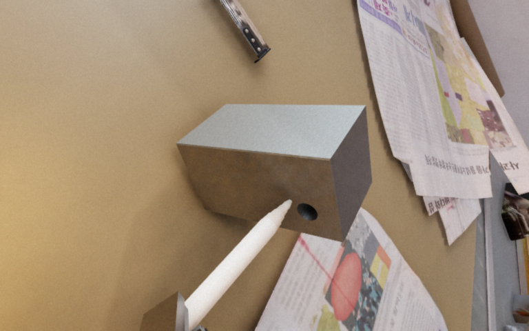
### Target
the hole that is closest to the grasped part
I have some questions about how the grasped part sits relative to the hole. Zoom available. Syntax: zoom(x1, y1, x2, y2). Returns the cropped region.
zoom(230, 140, 350, 260)
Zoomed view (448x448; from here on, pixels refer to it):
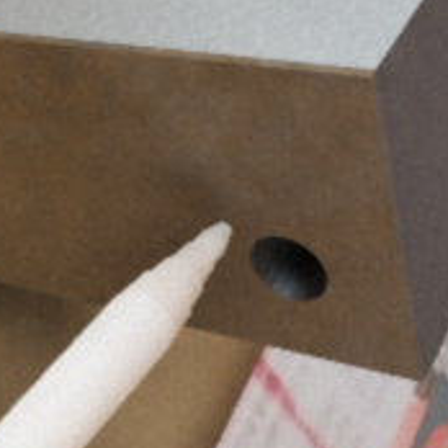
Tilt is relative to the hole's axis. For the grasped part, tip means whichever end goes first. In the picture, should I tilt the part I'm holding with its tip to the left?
Yes
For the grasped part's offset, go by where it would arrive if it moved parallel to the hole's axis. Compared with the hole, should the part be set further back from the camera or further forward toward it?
Further back
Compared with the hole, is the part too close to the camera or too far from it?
Too close
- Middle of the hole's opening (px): (288, 268)
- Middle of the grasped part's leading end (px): (226, 226)
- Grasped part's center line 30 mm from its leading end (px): (75, 397)
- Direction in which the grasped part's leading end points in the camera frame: [0.57, -0.52, 0.63]
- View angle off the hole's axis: 51 degrees
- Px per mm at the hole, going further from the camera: 5.3
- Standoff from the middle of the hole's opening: 2.1 mm
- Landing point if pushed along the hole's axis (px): (234, 215)
